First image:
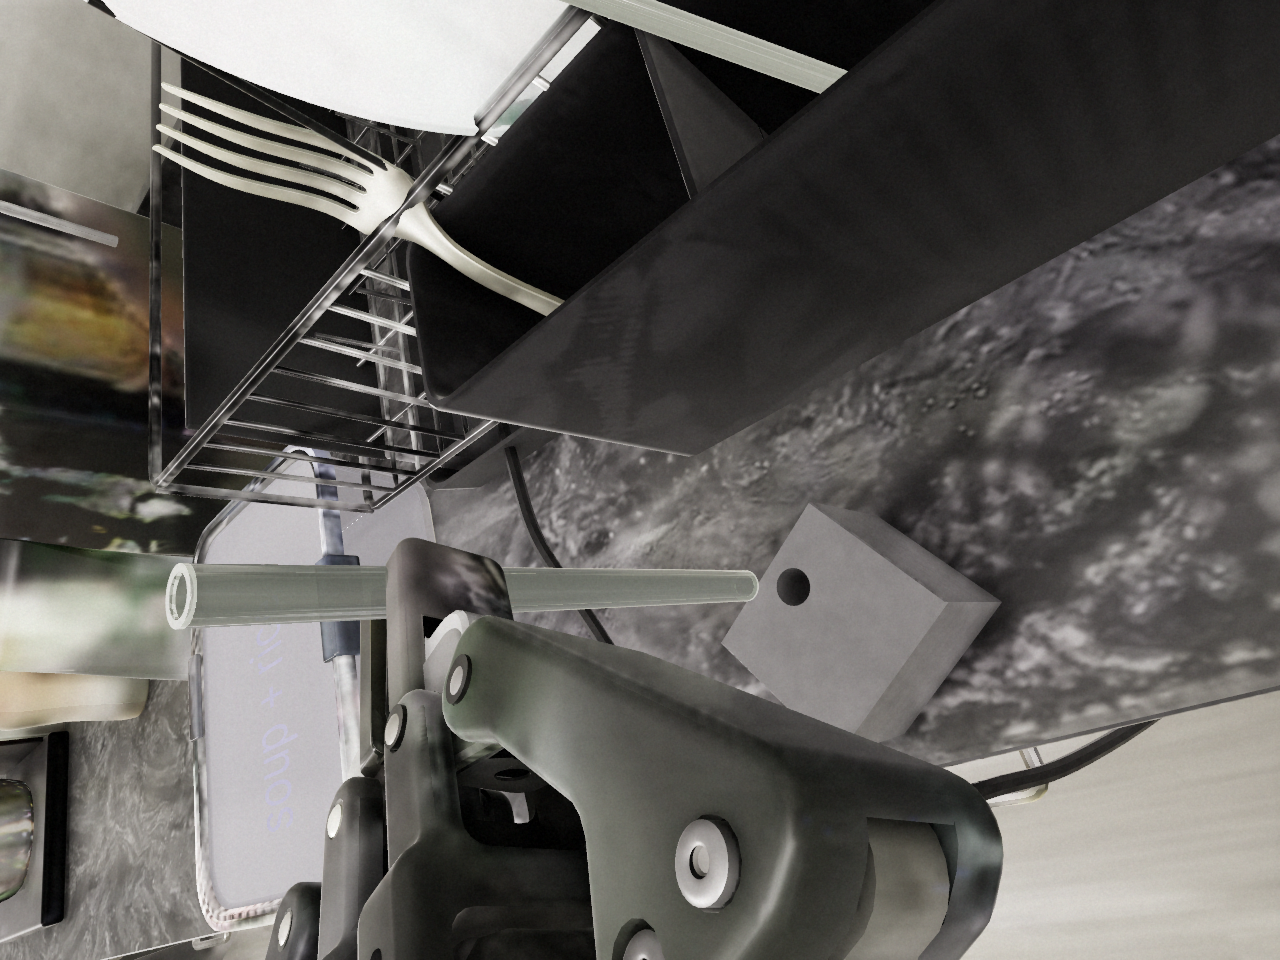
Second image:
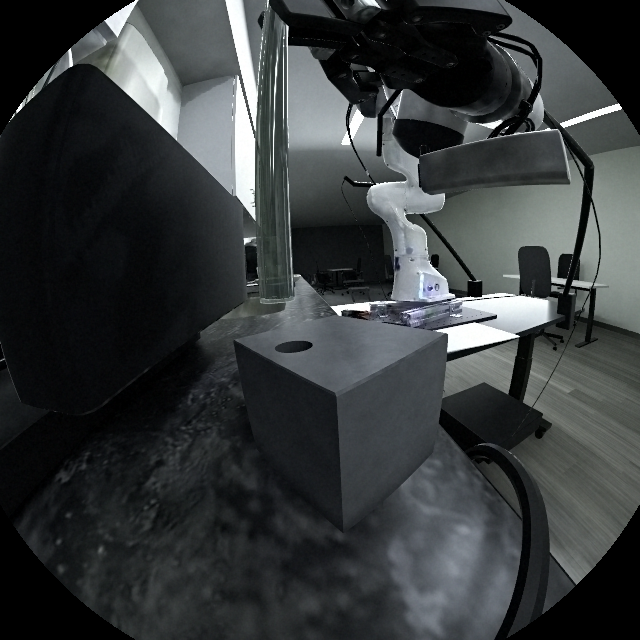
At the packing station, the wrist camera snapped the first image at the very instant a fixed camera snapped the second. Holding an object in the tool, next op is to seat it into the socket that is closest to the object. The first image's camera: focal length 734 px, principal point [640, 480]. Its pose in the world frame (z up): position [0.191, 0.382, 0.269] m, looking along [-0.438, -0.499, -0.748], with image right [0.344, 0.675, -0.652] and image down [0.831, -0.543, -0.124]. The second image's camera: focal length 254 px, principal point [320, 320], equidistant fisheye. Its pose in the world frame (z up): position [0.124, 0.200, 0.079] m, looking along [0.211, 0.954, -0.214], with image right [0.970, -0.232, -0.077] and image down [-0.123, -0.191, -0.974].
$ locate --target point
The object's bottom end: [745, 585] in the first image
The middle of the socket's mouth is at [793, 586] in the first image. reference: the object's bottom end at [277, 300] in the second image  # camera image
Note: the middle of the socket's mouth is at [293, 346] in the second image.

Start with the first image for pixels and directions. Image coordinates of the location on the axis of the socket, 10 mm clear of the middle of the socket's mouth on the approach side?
[777, 586]
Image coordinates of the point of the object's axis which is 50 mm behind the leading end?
[645, 587]
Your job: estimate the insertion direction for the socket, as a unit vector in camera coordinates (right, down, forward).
[0.65, 0.12, 0.75]
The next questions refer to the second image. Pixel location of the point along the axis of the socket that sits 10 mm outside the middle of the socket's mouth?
[290, 315]
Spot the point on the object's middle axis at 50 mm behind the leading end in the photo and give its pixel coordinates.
[271, 134]
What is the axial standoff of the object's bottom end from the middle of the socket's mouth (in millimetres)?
15.9 mm
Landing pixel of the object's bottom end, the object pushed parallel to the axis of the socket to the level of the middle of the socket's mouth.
[283, 355]
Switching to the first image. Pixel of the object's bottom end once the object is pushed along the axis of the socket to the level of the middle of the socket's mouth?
[771, 586]
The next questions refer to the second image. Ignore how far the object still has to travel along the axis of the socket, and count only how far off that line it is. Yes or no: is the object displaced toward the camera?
Yes
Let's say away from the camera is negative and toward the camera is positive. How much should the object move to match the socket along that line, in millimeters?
-7.3 mm
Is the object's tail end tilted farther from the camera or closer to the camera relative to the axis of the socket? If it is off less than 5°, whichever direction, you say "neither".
neither
